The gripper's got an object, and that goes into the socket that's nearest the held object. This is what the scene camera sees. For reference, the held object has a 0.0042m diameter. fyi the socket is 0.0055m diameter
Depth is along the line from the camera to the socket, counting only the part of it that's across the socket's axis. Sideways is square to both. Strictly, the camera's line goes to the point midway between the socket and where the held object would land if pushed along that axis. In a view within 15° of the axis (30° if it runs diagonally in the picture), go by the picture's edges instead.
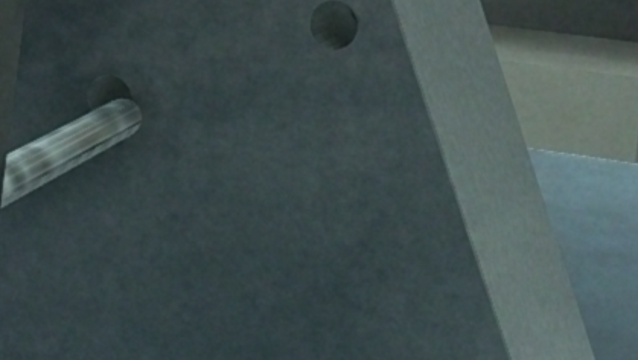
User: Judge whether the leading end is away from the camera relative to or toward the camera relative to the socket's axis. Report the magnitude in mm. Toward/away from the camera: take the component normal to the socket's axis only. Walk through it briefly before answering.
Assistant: Leading end at (126, 115), socket at (109, 98)
Gap along the axis ≈ 2.8 mm
Pushed straight in, it lands at (135, 111)
Its miss has a component of 17.6 px toward the camera
Scale that way ≈ 7.93 px/mm
Offset = 17.6 / 7.93 = 2.2 mm
=> Toward, 2.2 mm
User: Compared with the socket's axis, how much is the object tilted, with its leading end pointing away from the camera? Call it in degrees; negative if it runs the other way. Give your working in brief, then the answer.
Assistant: If it were straight, the object would be seen about 23° from end-on
It's seen about 21° from end-on
Its rear end leans 23 - 21 = 2° toward the camera, so its leading end points away from the camera
=> +2
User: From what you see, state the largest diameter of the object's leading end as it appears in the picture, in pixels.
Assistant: 38 px
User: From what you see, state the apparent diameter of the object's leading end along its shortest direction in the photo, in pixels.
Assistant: 34 px
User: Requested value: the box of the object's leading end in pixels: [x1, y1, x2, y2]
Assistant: [109, 97, 144, 133]
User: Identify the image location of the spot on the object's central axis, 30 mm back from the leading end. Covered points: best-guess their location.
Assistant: (32, 165)
